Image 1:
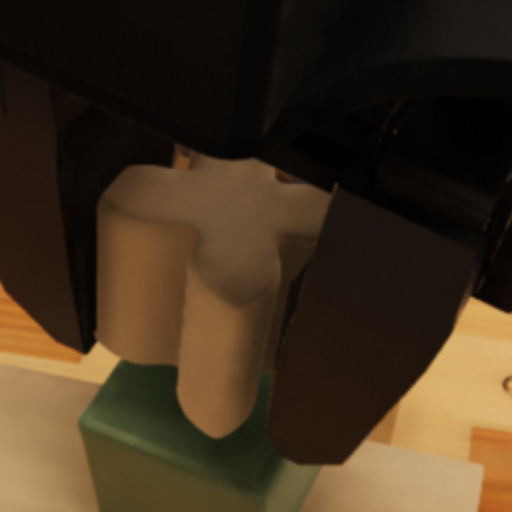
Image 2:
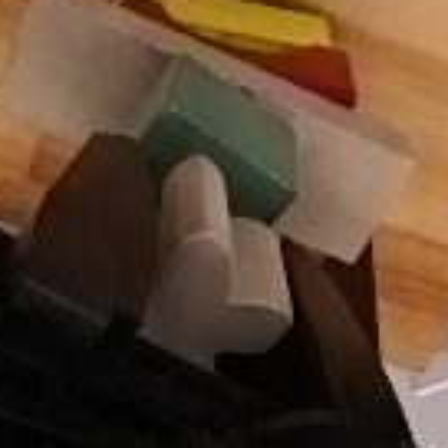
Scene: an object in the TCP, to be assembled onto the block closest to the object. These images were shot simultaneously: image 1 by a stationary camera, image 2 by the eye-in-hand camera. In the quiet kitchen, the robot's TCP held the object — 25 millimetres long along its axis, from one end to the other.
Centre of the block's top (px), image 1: (214, 382)
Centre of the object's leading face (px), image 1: (215, 343)
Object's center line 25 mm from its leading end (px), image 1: (235, 202)
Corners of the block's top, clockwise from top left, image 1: (172, 278), (345, 347), (261, 498), (73, 420)
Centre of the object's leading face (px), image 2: (186, 234)
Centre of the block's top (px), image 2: (188, 209)
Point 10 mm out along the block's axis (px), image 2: (182, 239)
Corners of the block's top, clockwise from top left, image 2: (167, 107), (301, 196), (207, 298), (81, 219)
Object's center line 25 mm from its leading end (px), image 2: (189, 325)
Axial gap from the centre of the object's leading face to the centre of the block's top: 8.6 mm
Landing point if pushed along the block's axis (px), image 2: (191, 209)
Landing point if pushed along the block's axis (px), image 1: (217, 381)
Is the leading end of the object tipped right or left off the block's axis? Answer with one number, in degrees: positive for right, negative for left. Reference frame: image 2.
-7
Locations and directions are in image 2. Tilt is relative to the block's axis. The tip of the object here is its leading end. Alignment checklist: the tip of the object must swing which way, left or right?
right
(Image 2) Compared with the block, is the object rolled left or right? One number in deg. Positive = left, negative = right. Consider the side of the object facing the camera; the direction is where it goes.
-19
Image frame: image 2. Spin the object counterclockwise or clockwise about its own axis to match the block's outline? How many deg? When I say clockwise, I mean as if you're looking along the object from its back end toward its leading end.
Counterclockwise, 19°
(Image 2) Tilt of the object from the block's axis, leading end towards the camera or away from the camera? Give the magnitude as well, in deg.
Away, 2°
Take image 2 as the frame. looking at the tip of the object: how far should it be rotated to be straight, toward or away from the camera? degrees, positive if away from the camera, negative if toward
-2°
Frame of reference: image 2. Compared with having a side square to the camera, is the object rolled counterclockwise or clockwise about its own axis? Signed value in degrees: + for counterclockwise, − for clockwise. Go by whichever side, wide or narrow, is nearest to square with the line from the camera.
35
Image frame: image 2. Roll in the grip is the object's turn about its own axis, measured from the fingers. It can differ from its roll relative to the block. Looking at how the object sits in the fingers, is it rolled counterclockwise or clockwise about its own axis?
Clockwise
